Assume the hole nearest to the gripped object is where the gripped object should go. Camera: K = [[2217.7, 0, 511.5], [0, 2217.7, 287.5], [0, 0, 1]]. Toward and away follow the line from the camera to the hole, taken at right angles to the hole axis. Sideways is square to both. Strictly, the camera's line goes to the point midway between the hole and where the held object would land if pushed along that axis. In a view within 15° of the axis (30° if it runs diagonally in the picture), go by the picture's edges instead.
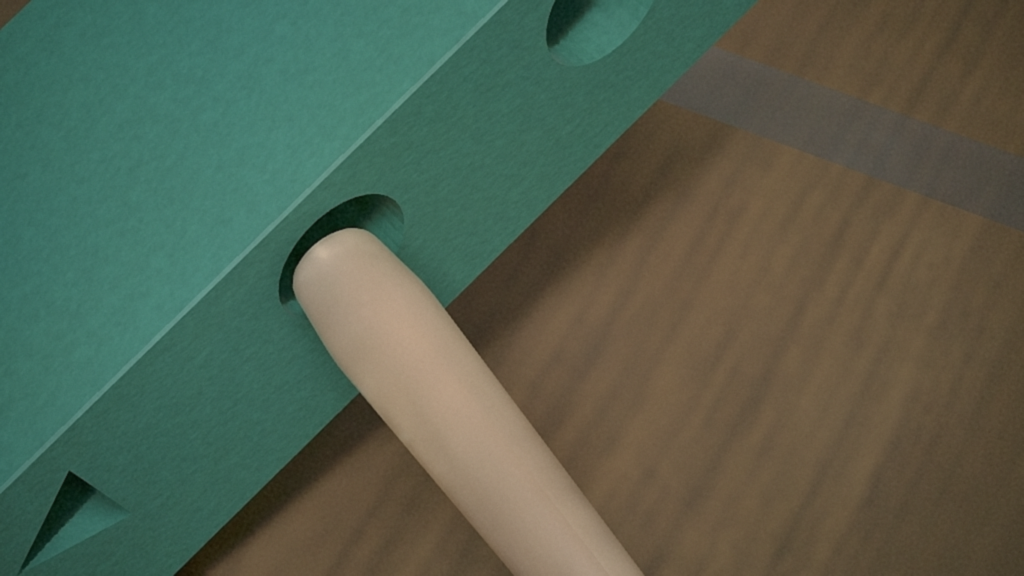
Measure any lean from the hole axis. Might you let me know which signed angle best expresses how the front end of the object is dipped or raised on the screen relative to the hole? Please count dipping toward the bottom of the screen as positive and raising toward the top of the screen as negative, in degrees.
-6°

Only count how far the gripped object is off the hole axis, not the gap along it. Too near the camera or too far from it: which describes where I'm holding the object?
Too near the camera.

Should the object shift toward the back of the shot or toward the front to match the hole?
Toward the back

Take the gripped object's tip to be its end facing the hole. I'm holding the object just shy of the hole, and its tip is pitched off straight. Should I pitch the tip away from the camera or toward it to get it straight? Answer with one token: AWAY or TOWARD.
AWAY

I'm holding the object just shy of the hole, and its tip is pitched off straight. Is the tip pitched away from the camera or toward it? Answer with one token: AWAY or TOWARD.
TOWARD
